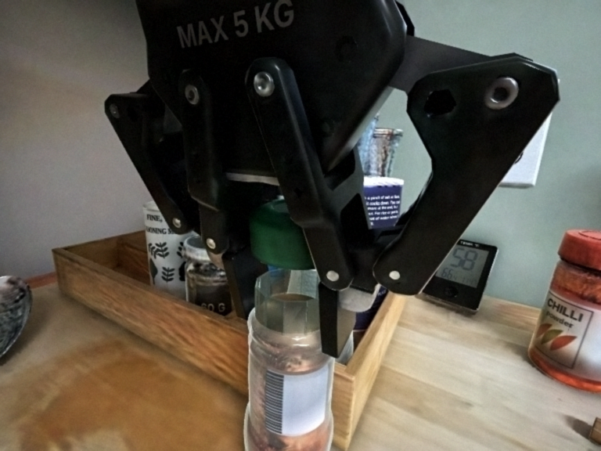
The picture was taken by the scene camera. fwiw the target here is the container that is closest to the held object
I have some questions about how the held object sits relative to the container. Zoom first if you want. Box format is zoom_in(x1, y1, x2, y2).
zoom_in(250, 180, 410, 340)
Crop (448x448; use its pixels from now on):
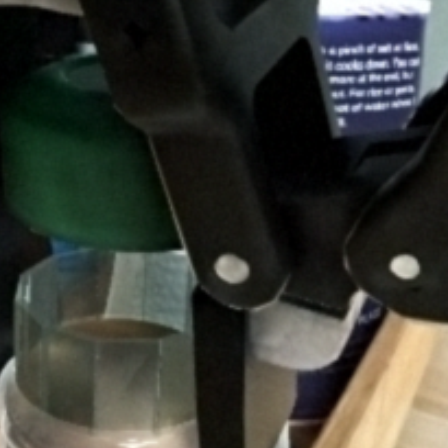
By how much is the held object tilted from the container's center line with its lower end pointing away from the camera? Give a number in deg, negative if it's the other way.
5
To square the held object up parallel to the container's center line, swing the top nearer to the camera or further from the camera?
further
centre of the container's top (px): (125,288)
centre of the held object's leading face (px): (133,193)
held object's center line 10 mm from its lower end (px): (135,132)
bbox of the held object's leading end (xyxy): [4, 148, 261, 253]
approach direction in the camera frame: [-0.04, 0.97, 0.25]
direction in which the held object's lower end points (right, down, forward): [-0.03, 0.94, 0.33]
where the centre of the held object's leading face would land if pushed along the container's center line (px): (130,281)
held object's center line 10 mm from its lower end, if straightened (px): (136,130)
